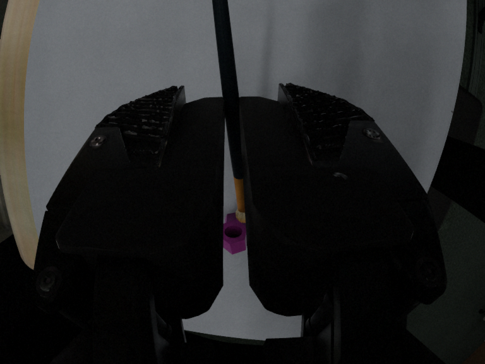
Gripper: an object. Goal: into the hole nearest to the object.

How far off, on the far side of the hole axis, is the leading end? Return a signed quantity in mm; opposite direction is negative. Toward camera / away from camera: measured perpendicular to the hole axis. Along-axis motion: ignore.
-2
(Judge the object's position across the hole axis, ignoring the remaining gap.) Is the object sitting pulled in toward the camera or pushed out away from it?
Pulled in toward the camera, 2 mm.
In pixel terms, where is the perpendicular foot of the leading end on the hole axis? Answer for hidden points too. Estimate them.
(231, 219)
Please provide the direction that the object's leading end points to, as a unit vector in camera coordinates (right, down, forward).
[0.07, 0.62, 0.78]
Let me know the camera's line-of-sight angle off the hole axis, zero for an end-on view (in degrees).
31°
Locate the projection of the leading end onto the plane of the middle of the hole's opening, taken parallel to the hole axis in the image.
(246, 232)
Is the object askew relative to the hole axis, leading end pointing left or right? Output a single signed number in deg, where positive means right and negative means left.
1
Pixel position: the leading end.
(244, 220)
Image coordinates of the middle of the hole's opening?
(233, 231)
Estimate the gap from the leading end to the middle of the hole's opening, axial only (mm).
18 mm
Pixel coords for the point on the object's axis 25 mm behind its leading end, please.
(242, 200)
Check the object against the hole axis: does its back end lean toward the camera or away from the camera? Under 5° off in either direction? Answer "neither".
neither
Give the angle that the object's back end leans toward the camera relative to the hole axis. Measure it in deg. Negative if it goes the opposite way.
4
